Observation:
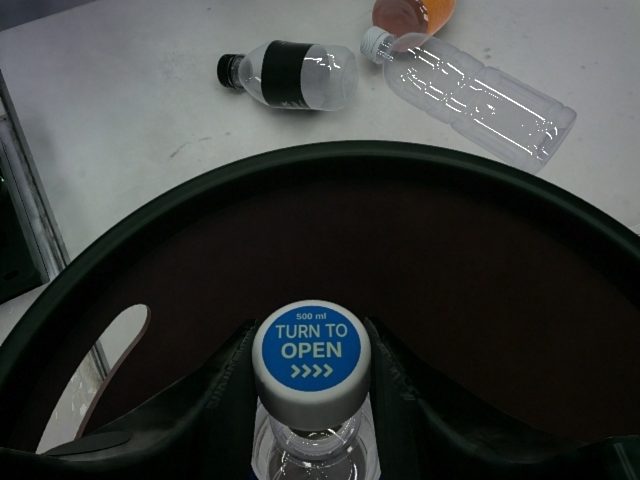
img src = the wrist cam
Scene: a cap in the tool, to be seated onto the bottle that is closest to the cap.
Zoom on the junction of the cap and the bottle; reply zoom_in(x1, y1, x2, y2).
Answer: zoom_in(190, 260, 410, 480)
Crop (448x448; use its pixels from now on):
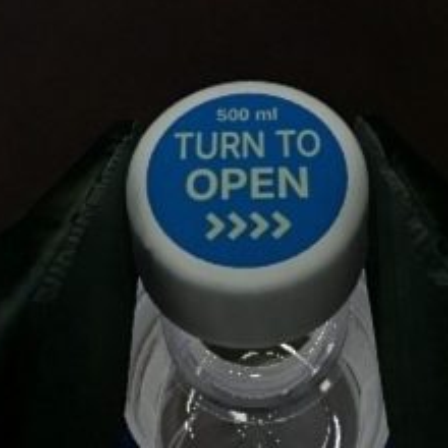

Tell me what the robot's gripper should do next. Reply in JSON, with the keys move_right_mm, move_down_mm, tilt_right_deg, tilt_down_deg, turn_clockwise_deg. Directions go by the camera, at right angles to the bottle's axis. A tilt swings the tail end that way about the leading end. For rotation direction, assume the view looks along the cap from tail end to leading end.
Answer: {"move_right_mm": 0.2, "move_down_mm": 2.2, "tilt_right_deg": 1, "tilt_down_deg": 14, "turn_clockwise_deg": 0}

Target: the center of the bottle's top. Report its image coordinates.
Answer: (254, 289)

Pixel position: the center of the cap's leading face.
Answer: (250, 235)

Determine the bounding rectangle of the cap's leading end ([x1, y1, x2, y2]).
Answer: [134, 137, 367, 349]

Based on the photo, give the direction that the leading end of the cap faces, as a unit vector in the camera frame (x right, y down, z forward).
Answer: [0.02, 0.69, 0.72]

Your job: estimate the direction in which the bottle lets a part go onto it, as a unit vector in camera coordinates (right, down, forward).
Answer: [0.01, 0.50, 0.86]

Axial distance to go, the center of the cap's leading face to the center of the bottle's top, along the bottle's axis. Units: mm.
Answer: Hard to tell from nearly end-on: probably 10 to 27 mm. A look from the side would help.

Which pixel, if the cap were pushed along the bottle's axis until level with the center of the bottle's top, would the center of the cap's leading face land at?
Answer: (253, 274)

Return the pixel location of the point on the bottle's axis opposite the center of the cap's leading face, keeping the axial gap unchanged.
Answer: (252, 252)
